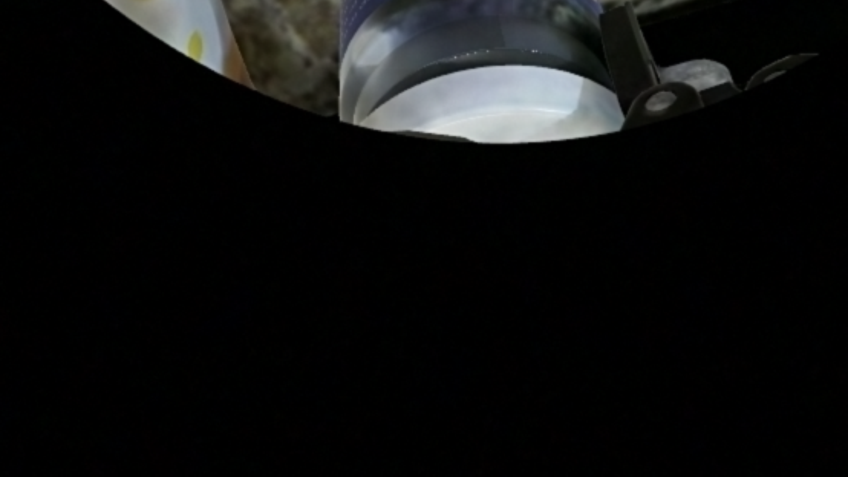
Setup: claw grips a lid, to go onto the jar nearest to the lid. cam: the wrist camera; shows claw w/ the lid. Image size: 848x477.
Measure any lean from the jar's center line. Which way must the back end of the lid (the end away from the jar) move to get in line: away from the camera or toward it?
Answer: Toward it
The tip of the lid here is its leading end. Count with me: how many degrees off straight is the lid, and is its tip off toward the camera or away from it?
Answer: 4 degrees, toward the camera.
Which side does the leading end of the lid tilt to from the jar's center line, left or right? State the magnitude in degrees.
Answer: 1° right
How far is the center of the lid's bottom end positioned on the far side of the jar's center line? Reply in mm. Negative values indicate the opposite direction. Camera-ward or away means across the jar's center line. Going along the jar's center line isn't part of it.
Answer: 0.6
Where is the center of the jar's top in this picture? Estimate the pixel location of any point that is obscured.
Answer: (492, 162)
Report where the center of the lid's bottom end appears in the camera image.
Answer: (494, 185)
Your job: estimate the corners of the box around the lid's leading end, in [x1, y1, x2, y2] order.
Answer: [333, 64, 652, 279]
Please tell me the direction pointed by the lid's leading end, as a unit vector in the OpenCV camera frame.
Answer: [-0.11, -0.73, 0.67]
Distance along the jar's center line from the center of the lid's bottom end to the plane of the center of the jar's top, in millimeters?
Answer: 6.3 mm
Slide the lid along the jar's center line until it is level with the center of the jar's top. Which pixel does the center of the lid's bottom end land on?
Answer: (491, 165)
